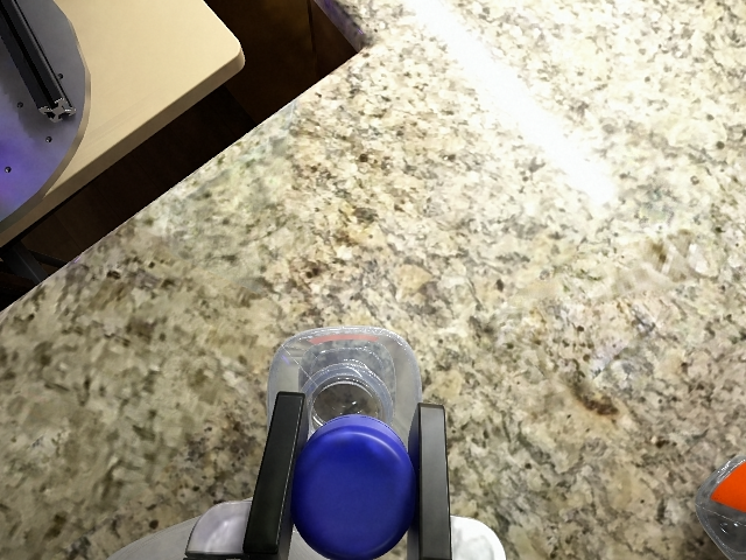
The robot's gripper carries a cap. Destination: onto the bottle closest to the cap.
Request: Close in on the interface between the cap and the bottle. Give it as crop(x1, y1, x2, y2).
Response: crop(190, 230, 520, 560)
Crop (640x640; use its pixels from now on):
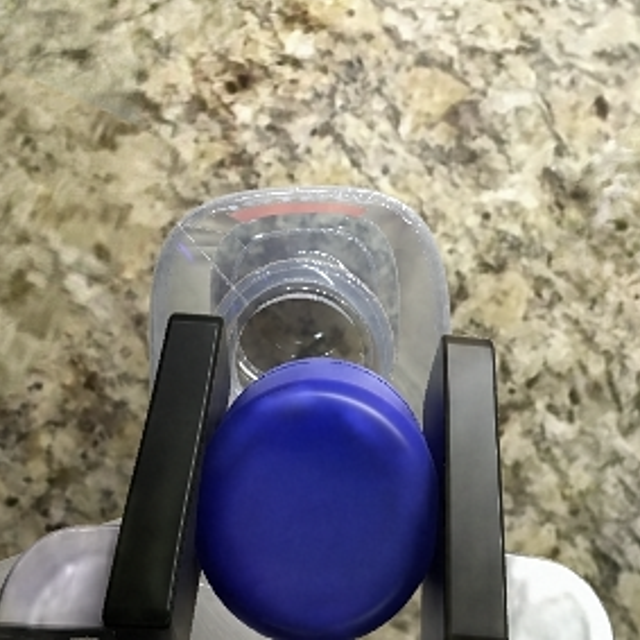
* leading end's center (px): (319, 471)
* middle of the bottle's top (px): (298, 370)
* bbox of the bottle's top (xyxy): [215, 286, 379, 456]
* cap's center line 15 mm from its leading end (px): (316, 500)
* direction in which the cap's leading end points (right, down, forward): [-0.02, 0.17, 0.99]
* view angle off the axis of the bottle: 7°
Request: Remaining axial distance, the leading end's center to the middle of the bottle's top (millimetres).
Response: Hard to tell from nearly end-on: about 0 to 14 mm. A look from the side would help.
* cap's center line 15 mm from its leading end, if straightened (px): (320, 500)
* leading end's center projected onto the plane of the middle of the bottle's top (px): (318, 459)
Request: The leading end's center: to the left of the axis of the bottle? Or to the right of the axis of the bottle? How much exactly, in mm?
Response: 3.2 mm right
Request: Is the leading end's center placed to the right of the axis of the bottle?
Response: yes
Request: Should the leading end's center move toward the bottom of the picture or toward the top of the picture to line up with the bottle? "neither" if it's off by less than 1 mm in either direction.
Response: up
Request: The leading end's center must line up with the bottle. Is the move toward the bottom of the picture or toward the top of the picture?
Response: up
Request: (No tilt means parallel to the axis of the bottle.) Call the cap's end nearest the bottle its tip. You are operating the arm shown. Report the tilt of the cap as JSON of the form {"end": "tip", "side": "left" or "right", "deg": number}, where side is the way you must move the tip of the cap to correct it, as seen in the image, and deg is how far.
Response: {"end": "tip", "side": "left", "deg": 2}
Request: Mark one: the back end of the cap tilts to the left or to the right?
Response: left
